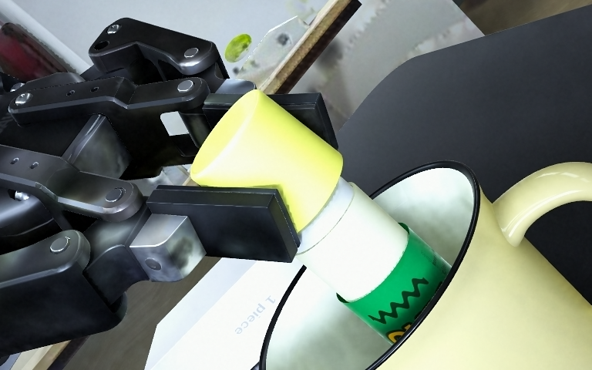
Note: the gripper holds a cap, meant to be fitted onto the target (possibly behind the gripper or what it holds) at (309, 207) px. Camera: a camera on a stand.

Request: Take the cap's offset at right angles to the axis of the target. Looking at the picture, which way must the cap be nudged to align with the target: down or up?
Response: Down
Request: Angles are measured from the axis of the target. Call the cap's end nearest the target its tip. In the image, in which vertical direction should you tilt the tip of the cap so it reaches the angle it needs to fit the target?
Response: Down
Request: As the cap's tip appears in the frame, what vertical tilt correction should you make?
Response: Tip tilted down
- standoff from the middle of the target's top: 3 mm
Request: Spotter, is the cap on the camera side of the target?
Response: Yes
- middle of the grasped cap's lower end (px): (306,195)
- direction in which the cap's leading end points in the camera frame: [0.75, 0.57, 0.32]
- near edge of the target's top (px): (319,215)
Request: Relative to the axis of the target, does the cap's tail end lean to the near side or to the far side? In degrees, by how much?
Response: near side, 5 degrees
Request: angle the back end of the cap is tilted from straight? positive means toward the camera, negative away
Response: +5°
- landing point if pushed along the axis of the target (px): (315,203)
